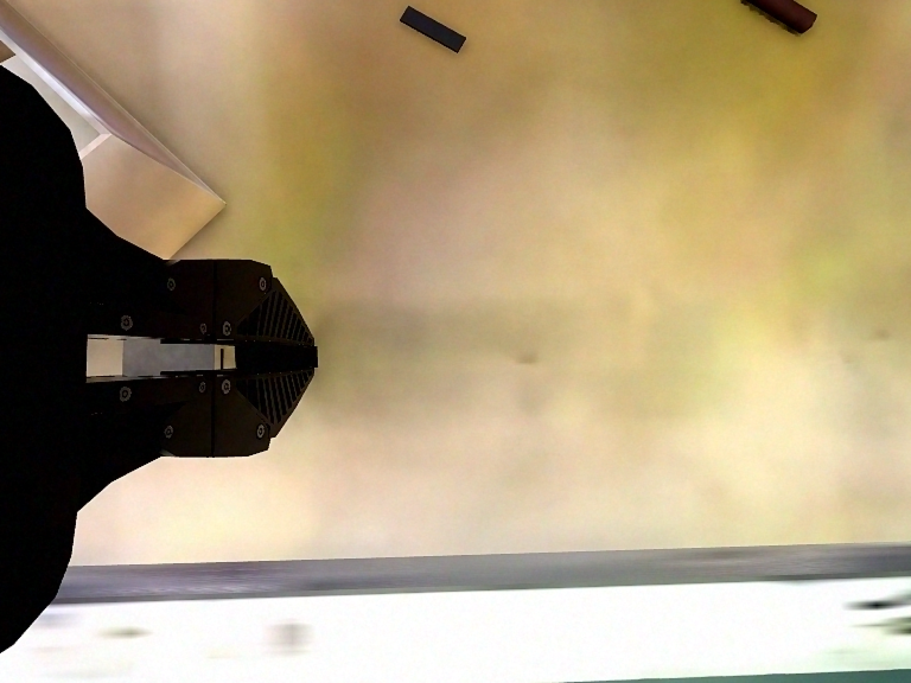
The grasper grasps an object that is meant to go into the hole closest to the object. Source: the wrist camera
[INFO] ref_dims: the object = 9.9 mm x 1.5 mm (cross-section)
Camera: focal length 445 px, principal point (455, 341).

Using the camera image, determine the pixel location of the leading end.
(235, 356)
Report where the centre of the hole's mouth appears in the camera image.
(221, 362)
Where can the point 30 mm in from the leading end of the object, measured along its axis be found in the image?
(300, 356)
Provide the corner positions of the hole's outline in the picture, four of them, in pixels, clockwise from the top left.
(220, 350), (223, 350), (223, 374), (220, 374)
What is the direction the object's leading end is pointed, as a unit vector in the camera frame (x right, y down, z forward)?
[-1.00, 0.00, -0.01]
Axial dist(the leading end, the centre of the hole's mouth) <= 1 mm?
no
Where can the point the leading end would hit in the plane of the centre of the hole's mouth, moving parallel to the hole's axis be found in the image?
(224, 357)
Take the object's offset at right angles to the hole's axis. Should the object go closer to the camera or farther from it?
Closer
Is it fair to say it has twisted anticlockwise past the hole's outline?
Yes
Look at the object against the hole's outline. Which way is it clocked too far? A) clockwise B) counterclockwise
B
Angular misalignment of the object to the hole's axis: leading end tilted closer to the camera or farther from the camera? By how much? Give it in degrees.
farther, 0.9 degrees
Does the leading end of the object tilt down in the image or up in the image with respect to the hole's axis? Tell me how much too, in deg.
up, 1.2 degrees
